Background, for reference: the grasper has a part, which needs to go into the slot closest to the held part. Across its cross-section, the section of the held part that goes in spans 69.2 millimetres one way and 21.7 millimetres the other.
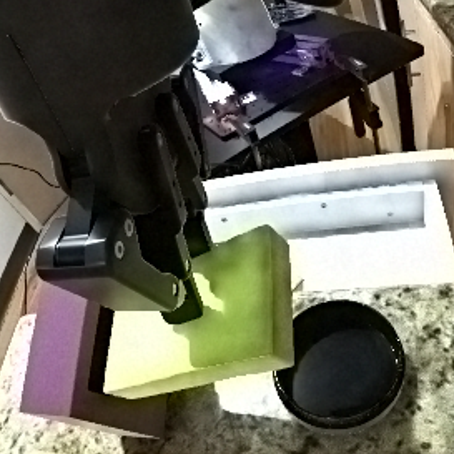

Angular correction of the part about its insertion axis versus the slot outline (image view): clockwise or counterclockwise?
counterclockwise
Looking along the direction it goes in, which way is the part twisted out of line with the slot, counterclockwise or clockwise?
It's twisted 3.5° clockwise out of line.
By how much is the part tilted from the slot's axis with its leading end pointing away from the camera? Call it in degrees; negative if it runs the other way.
+17.1
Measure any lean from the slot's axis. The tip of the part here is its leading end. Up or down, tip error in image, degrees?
Down 10.3°
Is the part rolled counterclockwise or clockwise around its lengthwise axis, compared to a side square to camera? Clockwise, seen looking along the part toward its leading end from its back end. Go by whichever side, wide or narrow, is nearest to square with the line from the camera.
Clockwise
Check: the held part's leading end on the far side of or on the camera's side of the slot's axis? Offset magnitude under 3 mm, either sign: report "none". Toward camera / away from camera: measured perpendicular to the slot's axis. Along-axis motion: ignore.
none
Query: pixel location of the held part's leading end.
x=122, y=344
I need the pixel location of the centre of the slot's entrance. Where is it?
x=107, y=336
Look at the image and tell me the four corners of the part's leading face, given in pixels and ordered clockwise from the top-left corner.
x=115, y=289, x=139, y=301, x=129, y=400, x=101, y=392
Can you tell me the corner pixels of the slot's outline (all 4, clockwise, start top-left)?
x=104, y=275, x=126, y=291, x=111, y=398, x=87, y=390
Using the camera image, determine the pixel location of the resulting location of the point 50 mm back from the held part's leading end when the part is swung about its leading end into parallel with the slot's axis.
x=196, y=341
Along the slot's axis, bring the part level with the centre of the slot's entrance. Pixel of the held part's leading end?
x=107, y=344
